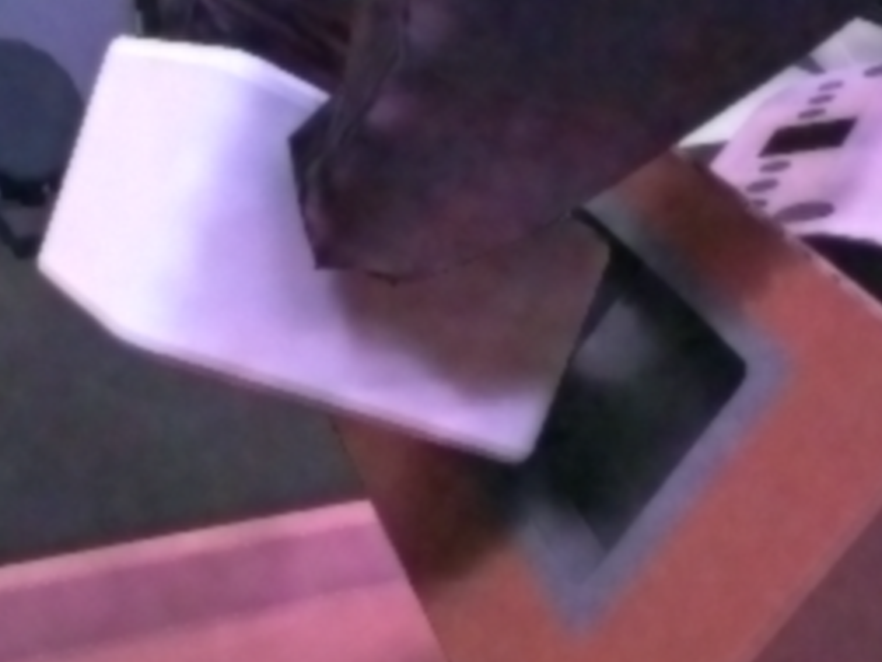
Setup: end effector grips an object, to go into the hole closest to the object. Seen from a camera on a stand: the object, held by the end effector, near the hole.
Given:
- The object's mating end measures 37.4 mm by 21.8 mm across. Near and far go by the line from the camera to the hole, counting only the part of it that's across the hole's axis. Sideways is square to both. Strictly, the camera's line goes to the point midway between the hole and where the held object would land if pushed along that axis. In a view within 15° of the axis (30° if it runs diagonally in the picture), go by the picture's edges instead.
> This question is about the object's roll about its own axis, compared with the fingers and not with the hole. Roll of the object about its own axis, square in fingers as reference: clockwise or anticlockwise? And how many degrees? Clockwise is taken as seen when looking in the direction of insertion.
Anticlockwise, 6°
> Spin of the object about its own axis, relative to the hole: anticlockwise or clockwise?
Anticlockwise
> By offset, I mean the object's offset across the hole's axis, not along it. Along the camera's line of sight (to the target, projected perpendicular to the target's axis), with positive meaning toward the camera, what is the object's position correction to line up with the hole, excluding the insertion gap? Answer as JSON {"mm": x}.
{"mm": 9.6}
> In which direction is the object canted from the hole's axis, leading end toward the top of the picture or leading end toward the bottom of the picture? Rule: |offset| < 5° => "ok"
Up
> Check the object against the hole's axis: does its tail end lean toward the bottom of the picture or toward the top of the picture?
Down
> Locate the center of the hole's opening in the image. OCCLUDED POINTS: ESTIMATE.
(579, 380)
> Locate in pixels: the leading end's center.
(490, 321)
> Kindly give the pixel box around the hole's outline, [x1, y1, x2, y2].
[445, 199, 753, 593]
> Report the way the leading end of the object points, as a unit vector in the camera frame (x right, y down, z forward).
[0.82, 0.24, 0.53]
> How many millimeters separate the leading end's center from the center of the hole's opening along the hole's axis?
6.0 mm
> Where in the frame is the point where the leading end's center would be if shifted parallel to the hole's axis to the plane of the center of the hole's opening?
(536, 349)
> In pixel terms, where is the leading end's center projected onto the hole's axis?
(532, 351)
